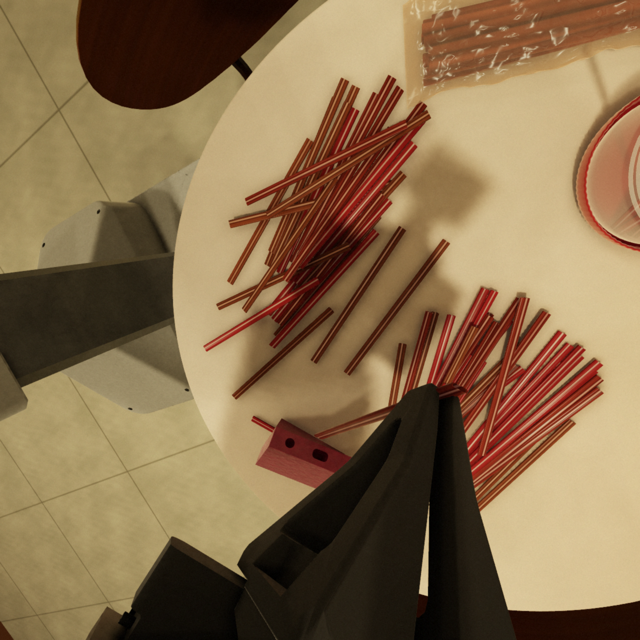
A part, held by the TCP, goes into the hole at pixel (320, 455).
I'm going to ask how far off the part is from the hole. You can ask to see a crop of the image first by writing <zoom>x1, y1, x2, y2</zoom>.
<zoom>270, 390, 370, 490</zoom>
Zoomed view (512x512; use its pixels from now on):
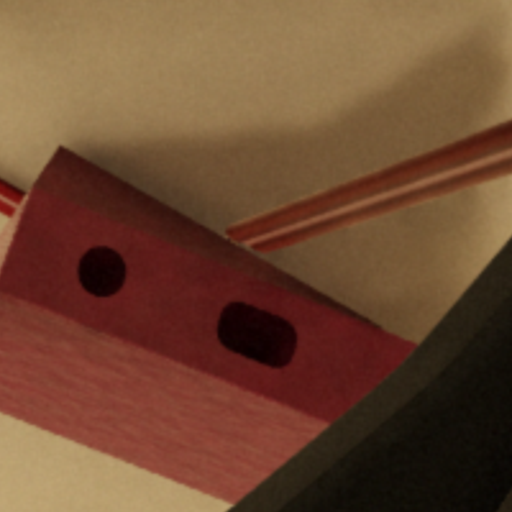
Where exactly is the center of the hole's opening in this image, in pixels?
x=257, y=334
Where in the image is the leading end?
x=248, y=238
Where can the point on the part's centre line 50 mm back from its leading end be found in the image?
x=425, y=177
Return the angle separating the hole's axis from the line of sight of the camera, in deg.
22°
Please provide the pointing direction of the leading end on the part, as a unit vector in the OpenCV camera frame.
[-0.34, 0.40, 0.85]
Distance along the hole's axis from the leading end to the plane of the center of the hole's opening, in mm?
22.7 mm
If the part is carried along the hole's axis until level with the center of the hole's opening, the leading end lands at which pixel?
x=196, y=286
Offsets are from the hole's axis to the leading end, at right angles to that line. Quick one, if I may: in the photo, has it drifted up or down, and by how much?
Up, 5.4 mm
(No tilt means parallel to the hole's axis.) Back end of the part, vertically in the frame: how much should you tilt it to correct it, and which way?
8°, up
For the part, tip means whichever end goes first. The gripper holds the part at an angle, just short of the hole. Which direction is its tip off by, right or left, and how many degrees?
Left, 3 degrees
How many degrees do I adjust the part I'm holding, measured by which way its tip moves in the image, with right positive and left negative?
3°
